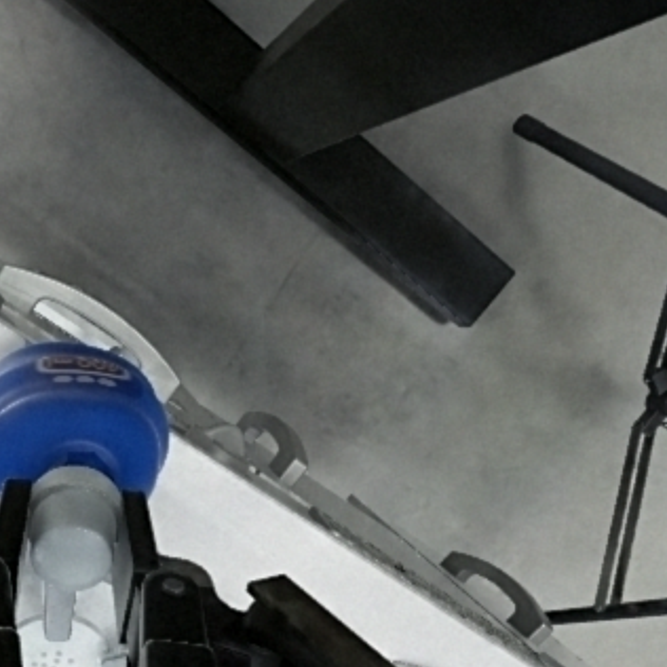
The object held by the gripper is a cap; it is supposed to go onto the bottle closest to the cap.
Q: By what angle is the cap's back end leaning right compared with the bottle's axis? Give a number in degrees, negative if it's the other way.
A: -4.5
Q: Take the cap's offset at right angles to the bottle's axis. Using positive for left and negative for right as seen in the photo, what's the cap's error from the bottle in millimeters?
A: +2 mm
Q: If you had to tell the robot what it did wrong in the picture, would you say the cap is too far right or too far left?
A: I'd say it's too far left.
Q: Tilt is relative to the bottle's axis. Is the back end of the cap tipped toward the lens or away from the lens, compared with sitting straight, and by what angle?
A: Away from the lens, 9.3°
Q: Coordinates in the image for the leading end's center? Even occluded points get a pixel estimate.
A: (74, 507)
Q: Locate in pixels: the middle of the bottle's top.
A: (80, 493)
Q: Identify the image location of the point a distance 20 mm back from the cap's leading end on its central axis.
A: (71, 551)
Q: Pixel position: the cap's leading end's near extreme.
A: (70, 464)
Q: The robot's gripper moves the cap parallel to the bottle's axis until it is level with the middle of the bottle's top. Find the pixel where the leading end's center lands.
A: (73, 494)
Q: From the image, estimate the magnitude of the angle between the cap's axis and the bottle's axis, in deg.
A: 10.4°
